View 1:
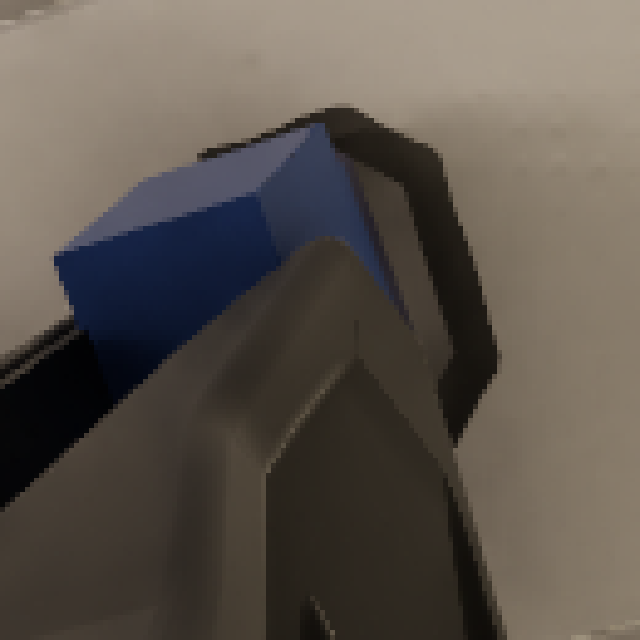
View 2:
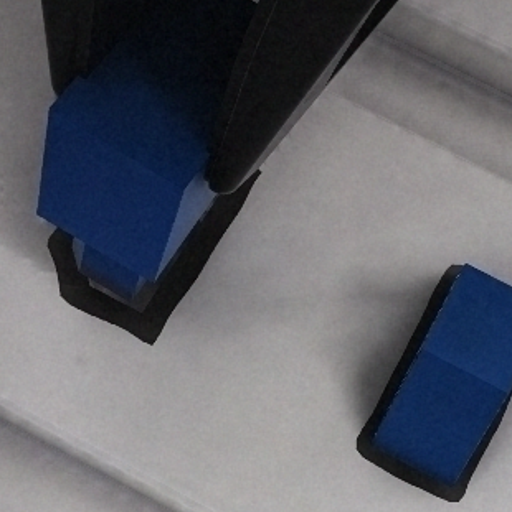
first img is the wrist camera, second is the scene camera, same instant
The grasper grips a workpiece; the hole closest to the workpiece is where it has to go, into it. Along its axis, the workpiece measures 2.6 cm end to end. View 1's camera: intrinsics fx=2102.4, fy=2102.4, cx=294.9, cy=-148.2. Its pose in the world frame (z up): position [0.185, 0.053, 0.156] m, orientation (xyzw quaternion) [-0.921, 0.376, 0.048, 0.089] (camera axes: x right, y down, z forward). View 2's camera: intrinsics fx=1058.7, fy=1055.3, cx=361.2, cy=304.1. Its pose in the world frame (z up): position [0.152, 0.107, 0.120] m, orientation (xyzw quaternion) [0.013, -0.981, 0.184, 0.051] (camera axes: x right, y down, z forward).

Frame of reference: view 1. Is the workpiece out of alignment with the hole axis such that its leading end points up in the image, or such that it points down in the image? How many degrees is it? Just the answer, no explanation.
13° up

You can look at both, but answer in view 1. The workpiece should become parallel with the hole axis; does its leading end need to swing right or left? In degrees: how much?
5° left

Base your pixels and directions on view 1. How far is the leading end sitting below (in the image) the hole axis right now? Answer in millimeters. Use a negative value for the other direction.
-1.8

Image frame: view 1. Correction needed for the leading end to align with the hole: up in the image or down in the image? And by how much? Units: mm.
1.8 mm down
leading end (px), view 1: [328, 265]
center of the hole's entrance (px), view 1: [356, 289]
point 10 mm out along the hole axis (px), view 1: [336, 301]
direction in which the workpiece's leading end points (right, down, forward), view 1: [0.24, -0.11, 0.97]
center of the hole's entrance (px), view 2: [147, 223]
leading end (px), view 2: [139, 224]
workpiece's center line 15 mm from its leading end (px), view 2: [163, 142]
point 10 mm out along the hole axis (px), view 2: [138, 179]
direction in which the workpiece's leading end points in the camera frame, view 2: [-0.32, 0.44, 0.84]
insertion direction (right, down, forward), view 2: [-0.10, 0.36, 0.93]
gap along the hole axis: 4.3 mm
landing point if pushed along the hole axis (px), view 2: [142, 241]
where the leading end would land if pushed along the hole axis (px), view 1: [337, 261]
